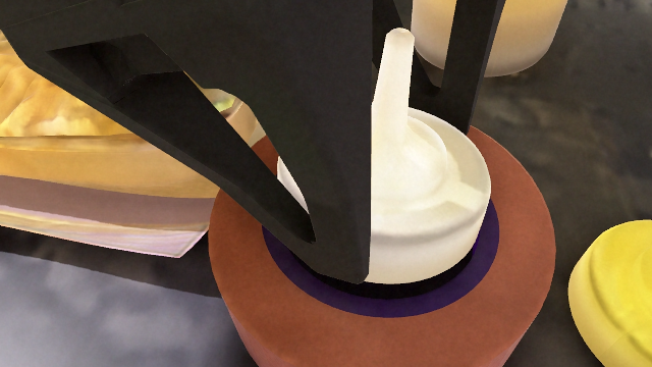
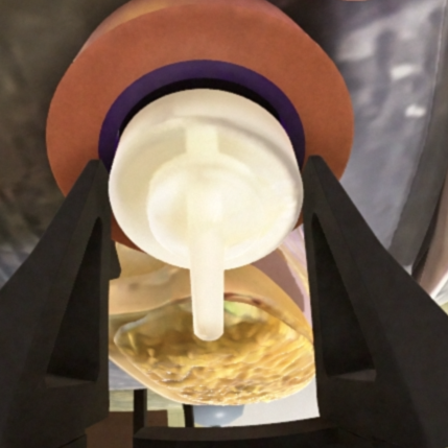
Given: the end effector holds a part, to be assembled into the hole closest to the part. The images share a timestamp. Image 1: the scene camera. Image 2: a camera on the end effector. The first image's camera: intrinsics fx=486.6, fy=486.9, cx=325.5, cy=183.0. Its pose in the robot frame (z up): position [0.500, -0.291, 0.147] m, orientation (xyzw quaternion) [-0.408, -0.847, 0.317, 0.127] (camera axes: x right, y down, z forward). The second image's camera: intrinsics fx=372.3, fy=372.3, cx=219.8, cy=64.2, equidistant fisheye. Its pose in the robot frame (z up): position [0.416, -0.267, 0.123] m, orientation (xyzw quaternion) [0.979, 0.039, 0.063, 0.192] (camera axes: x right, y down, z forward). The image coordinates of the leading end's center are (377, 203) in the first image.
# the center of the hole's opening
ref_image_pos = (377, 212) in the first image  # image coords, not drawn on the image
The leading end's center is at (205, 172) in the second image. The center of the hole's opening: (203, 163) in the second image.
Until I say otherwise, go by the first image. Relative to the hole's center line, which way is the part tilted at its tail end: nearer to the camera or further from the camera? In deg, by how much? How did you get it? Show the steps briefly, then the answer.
If it were straight, the part would be seen about 38° from end-on
It's seen about 41° from end-on
Its tail end leans 41 - 38 = 3° further from the camera, so its leading end points nearer to the camera
Answer: 3 deg further
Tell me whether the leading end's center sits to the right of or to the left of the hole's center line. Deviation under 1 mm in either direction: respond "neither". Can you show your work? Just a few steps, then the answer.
Leading end at (377, 203), hole at (377, 212)
Gap along the axis ≈ 4.2 mm
Pushed straight in, it lands at (376, 212)
Its miss has a component of 0.6 px to the left
Scale that way ≈ 3.43 px/mm
Offset = 0.6 / 3.43 = 0.2 mm
Answer: neither
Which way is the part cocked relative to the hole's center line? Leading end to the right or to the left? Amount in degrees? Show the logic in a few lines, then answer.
Leading end at (377, 203)
50 mm back along its center line: (399, 50)
If it were straight, that would be at (386, 57)
The difference has a component of 12.5 px to the right
At about 4.82 px/mm, that's 12.5 / 4.82 = 2.6 mm
Its tail end leans asin(2.6 / 50) = 3° that way, so its leading end points to the left
Answer: 3 deg left
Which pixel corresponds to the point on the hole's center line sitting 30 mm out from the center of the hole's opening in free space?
(381, 139)
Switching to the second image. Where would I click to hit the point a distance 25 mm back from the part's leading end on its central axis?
(206, 232)
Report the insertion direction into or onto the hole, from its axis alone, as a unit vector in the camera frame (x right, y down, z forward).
[-0.11, -0.38, 0.92]
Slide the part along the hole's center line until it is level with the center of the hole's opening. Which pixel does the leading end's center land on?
(204, 163)
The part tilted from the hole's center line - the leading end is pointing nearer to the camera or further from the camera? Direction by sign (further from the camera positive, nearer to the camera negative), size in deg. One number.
2
